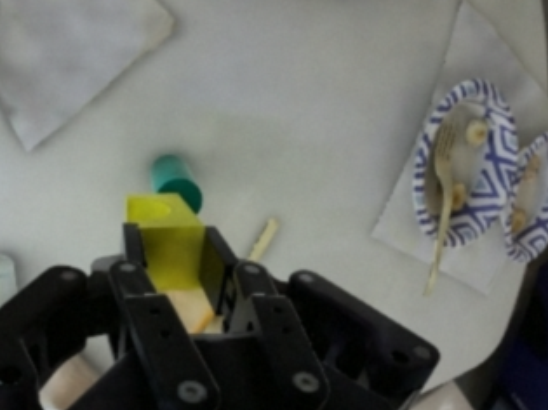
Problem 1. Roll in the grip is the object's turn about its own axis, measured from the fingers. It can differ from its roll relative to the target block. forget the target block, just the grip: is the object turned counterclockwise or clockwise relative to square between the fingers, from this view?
counterclockwise
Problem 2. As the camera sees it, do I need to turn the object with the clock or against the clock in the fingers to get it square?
with
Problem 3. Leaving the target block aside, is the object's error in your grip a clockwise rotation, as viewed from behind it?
No
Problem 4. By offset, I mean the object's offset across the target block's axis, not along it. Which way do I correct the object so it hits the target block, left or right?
right
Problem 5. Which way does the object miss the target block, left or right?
left
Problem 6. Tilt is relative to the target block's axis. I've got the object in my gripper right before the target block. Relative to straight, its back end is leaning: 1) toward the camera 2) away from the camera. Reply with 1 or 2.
1
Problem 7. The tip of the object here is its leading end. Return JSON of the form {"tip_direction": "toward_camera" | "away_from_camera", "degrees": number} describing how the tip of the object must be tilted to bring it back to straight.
{"tip_direction": "toward_camera", "degrees": 5}
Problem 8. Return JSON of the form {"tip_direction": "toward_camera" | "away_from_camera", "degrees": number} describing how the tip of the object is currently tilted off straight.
{"tip_direction": "away_from_camera", "degrees": 5}
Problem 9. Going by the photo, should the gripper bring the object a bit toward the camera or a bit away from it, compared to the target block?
A bit toward the camera, 1.8 mm.
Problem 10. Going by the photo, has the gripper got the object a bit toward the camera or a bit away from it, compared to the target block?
A bit away from the camera, 1.8 mm.
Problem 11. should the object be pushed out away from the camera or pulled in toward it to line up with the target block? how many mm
pulled in toward the camera, 1.8 mm
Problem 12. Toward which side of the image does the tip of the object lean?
Left
